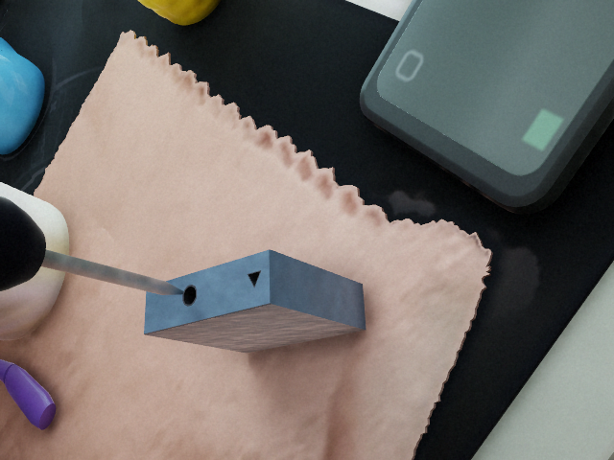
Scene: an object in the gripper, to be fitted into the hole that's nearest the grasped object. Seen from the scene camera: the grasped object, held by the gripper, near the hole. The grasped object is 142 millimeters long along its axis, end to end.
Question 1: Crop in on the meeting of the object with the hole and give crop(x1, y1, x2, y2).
crop(70, 240, 220, 390)
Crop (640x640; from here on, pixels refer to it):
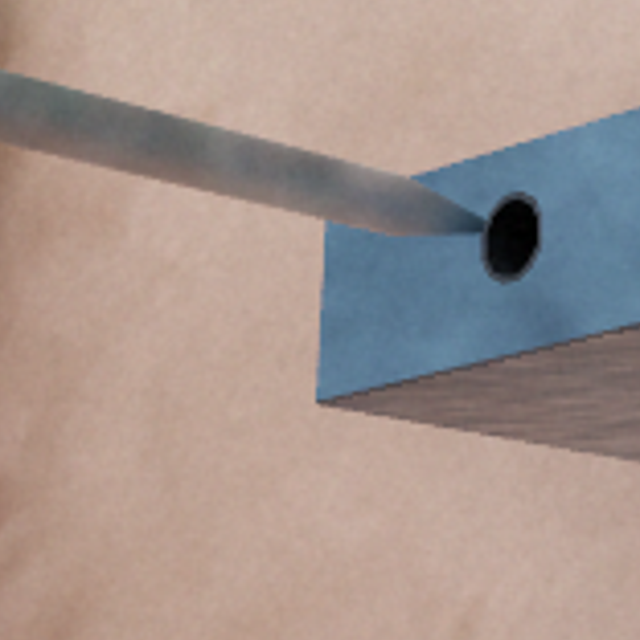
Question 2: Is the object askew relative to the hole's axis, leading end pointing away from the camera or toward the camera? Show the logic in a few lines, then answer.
If it were straight, the object would be seen about 50° from end-on
It's seen about 43° from end-on
Its back end leans 50 - 43 = 7° toward the camera, so its leading end points away from the camera
So: Away
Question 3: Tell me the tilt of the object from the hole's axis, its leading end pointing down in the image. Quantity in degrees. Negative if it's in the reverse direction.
-1
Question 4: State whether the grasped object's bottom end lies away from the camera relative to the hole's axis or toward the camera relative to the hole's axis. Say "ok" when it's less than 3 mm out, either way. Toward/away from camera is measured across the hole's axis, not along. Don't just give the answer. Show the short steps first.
Leading end at (478, 225), hole at (511, 237)
Gap along the axis ≈ 3.3 mm
Pushed straight in, it lands at (515, 234)
Its miss has a component of 2.7 px toward the camera
Scale that way ≈ 9.73 px/mm
Offset = 2.7 / 9.73 = 0.3 mm
So: ok
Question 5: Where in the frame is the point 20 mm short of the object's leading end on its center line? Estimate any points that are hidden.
(259, 175)
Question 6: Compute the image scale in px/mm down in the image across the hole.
14.8
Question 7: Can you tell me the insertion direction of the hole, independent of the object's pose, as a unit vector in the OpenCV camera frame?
[0.61, 0.27, 0.75]
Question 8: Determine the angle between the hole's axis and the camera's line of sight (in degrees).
49
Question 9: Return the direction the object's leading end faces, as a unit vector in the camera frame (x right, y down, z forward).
[0.51, 0.23, 0.83]
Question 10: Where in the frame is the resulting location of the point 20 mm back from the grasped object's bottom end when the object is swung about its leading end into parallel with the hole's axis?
(233, 162)
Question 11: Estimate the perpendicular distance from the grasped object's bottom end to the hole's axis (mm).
0.4
